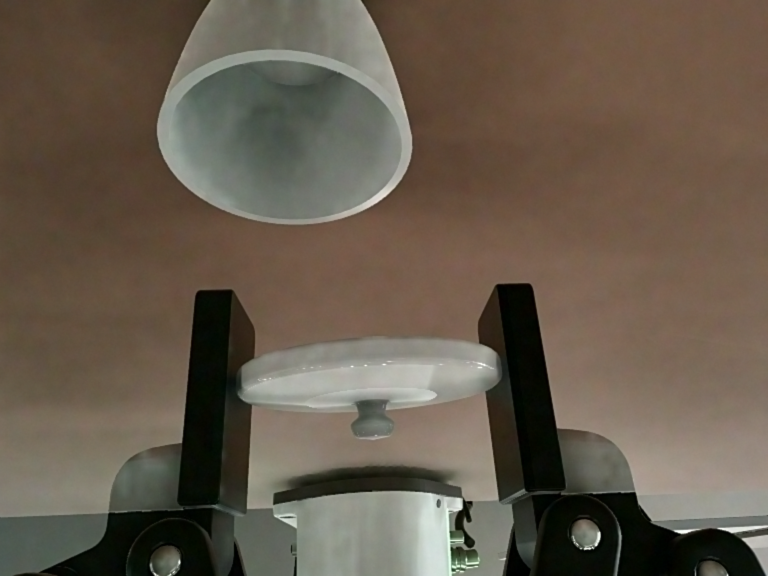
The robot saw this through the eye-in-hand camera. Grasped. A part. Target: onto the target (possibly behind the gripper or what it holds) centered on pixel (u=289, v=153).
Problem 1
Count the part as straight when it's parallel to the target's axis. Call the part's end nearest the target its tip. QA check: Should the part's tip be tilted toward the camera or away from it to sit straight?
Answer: The tip should be tilted 8.1° away from the camera.

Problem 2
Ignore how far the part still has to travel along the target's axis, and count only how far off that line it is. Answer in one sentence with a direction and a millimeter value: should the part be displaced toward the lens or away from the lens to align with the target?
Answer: It should be displaced 30.1 mm toward the lens.

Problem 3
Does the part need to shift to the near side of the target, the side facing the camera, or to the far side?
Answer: near

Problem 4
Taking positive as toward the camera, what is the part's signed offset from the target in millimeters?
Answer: -30.1 mm

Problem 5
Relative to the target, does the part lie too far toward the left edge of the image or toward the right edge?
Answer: It lies too far toward the right edge.

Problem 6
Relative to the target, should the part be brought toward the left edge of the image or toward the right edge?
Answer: It should be brought toward the left edge.

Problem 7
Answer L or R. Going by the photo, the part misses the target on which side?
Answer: R
